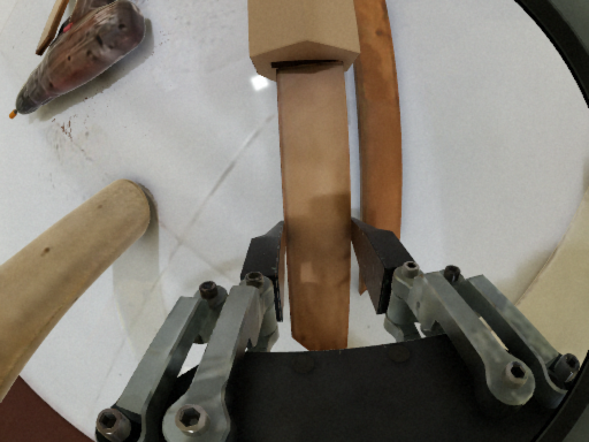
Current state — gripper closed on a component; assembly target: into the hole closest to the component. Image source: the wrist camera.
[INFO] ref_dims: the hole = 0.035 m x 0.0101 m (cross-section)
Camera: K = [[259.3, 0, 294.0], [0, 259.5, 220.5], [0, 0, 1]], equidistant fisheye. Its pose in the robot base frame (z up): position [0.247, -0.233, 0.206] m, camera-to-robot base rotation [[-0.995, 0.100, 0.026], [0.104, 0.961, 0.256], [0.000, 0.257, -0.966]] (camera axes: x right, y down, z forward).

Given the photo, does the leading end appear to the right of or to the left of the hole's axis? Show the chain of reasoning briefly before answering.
Leading end at (310, 65), hole at (304, 63)
Gap along the axis ≈ 1.7 mm
Pushed straight in, it lands at (309, 62)
Its miss has a component of 5.5 px to the right
Scale that way ≈ 1.95 px/mm
Offset = 5.5 / 1.95 = 2.8 mm
Answer: right
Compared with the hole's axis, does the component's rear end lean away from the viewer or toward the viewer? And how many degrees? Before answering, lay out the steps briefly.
If it were straight, the component would be seen about 71° from end-on
It's seen about 68° from end-on
Its rear end leans 71 - 68 = 3° toward the viewer, so its leading end points away from the viewer
Answer: toward, 3 degrees
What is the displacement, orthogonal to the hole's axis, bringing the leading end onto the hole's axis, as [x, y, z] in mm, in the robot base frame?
[2.8, -0.1, -0.1]
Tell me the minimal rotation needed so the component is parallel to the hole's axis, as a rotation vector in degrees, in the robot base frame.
[-3, 0, 1]
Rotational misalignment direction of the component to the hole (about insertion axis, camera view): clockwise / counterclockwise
counterclockwise
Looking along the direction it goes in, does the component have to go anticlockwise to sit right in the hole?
No
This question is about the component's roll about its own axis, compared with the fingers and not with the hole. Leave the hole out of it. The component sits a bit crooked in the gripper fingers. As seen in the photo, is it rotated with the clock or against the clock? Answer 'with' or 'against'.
against
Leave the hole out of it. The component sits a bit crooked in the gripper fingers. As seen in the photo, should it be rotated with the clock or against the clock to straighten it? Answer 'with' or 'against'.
with
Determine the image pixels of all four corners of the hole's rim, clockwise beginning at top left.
(269, 62), (339, 59), (336, 65), (271, 68)
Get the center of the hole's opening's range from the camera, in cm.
14.1 cm
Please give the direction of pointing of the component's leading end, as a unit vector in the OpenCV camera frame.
[-0.05, -0.98, -0.21]
